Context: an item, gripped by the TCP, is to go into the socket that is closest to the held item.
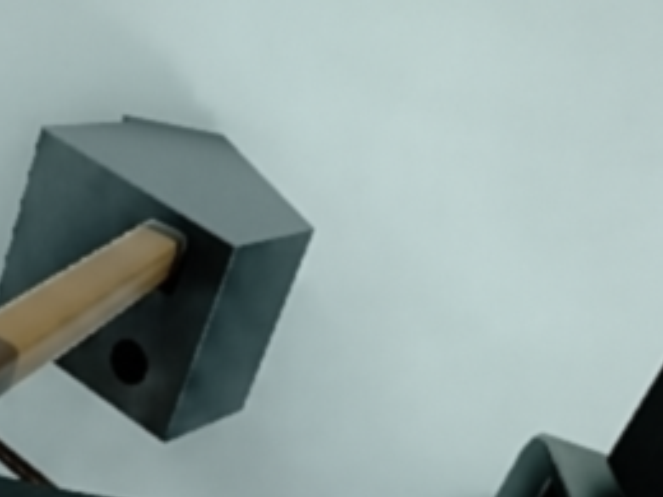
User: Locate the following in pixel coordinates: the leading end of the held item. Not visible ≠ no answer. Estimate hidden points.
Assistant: (163, 245)

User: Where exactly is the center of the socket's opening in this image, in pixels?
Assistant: (161, 265)

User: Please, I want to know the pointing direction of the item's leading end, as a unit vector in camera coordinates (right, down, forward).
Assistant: [0.32, -0.34, 0.89]

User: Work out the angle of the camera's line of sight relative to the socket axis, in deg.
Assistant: 38.6

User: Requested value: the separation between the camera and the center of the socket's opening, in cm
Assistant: 19.2 cm

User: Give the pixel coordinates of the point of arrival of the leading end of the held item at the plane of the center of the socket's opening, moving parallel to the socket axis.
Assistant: (169, 244)

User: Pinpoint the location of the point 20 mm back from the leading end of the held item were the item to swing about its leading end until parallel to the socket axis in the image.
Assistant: (82, 261)

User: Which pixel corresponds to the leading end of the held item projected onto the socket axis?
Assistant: (156, 266)

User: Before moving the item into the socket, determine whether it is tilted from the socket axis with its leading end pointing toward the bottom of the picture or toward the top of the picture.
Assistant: Up

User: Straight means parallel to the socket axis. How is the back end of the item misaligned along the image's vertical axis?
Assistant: Tilted down

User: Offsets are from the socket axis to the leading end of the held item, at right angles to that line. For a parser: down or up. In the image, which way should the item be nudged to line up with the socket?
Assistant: down

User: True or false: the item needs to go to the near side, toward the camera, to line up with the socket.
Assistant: False

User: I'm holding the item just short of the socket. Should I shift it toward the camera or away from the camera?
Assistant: I should shift it away from the camera.

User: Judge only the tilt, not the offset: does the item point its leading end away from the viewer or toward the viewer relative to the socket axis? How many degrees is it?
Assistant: 12.9° away
